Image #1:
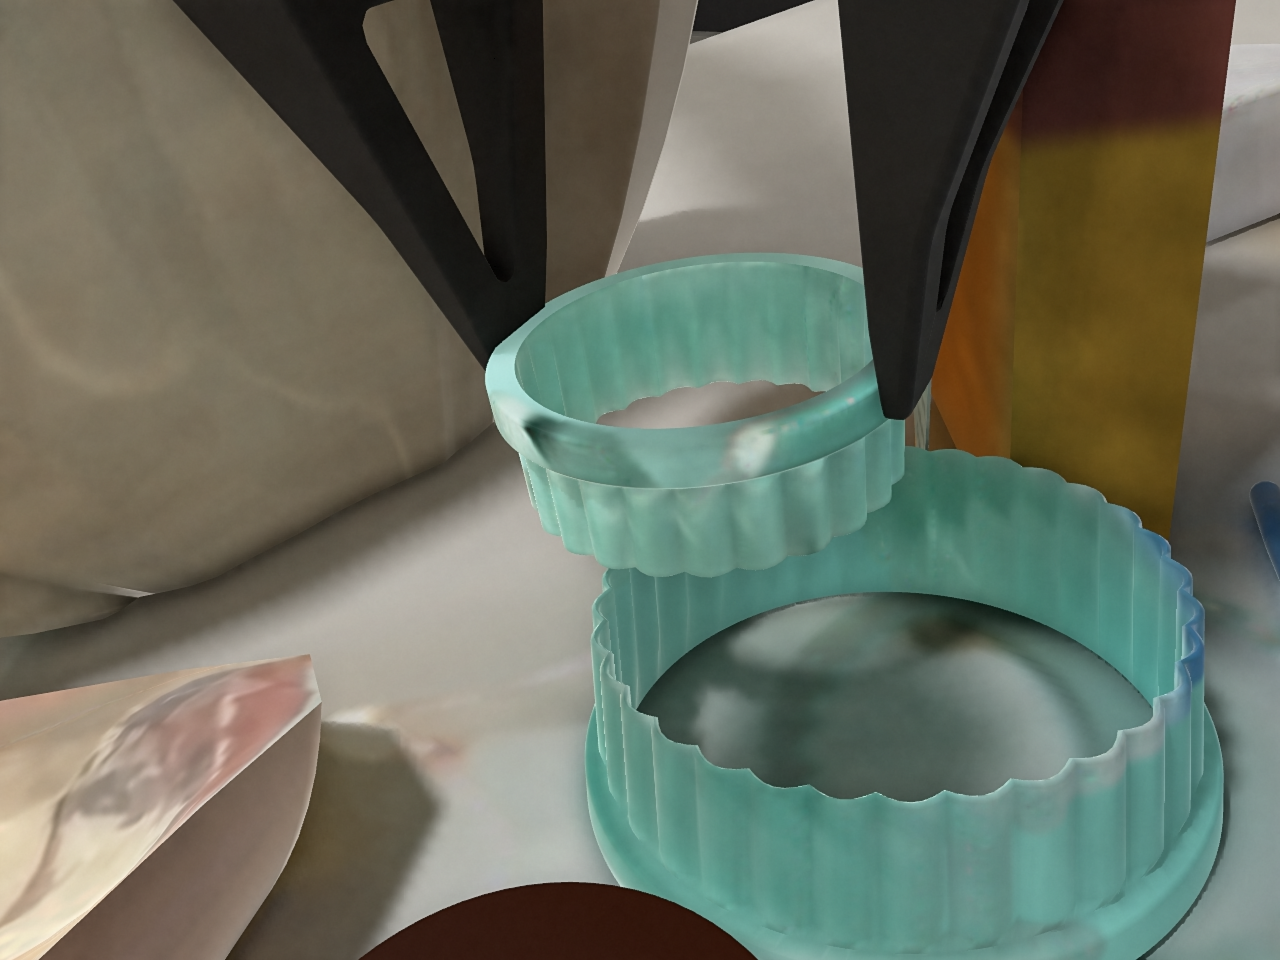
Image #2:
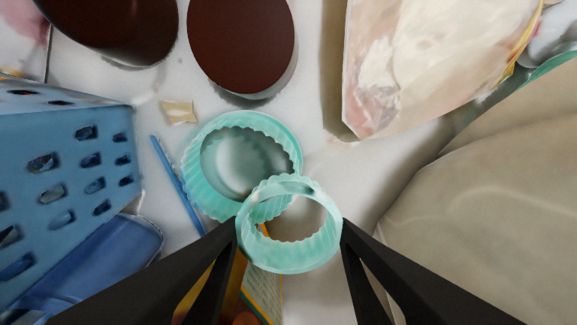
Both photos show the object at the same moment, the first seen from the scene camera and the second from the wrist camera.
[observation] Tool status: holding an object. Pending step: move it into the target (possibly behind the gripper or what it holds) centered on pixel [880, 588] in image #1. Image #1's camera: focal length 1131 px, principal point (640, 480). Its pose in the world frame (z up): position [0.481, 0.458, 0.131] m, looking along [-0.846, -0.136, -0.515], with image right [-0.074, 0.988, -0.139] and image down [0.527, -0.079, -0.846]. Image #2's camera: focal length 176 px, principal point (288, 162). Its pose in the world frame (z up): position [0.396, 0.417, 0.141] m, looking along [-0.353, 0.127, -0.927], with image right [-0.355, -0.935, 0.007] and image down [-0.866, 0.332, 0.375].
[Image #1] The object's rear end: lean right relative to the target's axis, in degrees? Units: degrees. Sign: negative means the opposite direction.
0
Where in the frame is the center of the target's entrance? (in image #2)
(239, 181)
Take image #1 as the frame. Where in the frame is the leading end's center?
(715, 465)
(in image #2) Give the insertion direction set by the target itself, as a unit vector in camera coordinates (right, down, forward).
[-0.01, -0.37, 0.93]
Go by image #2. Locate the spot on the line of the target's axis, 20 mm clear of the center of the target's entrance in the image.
(231, 197)
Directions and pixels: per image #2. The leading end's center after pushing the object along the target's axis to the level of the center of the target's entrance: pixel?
(288, 209)
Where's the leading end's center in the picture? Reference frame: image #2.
(288, 211)
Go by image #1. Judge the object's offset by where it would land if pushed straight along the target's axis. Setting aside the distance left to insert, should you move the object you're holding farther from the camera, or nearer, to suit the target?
Nearer
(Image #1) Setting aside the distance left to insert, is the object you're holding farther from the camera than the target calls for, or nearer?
Farther
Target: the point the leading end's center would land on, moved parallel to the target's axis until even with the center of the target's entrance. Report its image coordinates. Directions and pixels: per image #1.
(716, 473)
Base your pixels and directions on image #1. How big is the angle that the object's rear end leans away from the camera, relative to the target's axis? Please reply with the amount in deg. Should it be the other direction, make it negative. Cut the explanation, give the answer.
0
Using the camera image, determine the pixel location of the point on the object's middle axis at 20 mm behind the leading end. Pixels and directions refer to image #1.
(701, 358)
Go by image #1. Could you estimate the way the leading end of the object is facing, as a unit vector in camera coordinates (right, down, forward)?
[0.14, 0.84, 0.52]
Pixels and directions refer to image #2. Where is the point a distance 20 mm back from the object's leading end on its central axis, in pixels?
(288, 230)
